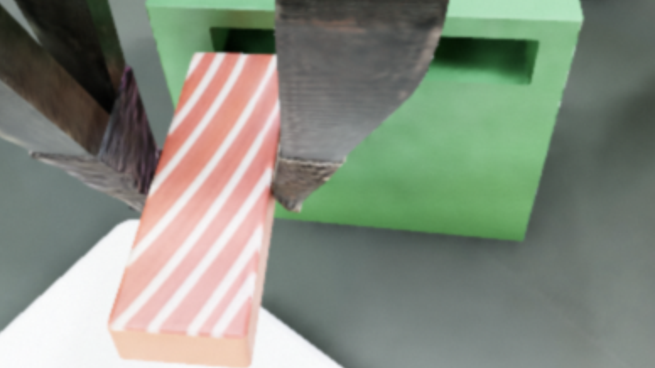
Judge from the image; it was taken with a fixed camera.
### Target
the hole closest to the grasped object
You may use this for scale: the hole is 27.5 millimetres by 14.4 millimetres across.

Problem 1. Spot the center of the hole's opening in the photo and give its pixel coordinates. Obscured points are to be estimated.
(266, 51)
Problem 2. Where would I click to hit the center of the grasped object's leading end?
(243, 69)
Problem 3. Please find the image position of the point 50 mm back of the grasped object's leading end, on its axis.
(206, 232)
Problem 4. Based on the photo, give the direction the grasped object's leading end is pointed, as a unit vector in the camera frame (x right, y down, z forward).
[0.12, -0.66, 0.75]
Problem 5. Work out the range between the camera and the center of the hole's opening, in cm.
17.6 cm
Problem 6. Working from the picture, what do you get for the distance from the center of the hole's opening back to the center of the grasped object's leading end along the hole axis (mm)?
4 mm
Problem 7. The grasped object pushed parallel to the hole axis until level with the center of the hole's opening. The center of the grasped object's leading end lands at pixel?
(246, 58)
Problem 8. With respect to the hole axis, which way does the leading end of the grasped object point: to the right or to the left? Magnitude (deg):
left, 3°
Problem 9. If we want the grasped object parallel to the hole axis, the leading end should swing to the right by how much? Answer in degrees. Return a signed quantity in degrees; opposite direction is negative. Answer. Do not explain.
3
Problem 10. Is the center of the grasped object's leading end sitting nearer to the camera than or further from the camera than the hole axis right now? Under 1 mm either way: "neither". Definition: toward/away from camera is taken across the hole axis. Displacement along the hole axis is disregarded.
further
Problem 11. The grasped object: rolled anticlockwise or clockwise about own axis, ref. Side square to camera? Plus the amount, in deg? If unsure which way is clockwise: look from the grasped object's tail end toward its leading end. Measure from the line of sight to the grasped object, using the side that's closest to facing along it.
anticlockwise, 14°
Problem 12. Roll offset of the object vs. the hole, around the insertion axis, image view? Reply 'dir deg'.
cw 2
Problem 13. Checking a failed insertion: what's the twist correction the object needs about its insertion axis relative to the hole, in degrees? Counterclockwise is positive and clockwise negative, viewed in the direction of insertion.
2°
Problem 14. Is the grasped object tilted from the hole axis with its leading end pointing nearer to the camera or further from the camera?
further
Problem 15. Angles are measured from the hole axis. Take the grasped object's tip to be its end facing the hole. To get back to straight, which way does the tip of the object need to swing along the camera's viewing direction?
Toward the camera
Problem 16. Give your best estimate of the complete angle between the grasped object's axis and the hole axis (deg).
5°
